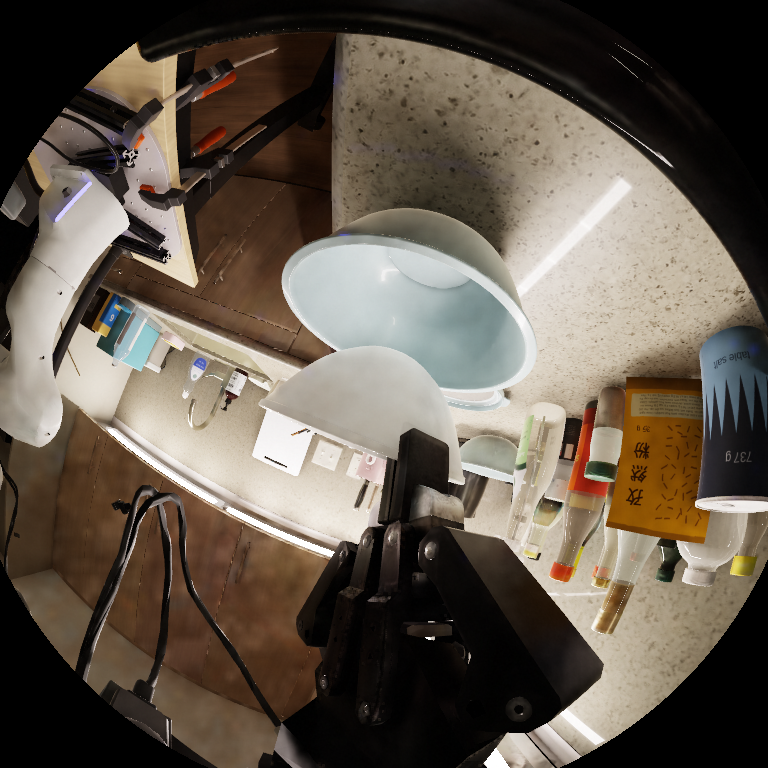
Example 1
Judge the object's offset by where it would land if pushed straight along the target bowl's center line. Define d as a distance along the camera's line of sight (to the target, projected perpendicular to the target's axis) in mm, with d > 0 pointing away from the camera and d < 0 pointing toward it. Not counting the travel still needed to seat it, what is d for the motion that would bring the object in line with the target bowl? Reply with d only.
9.8
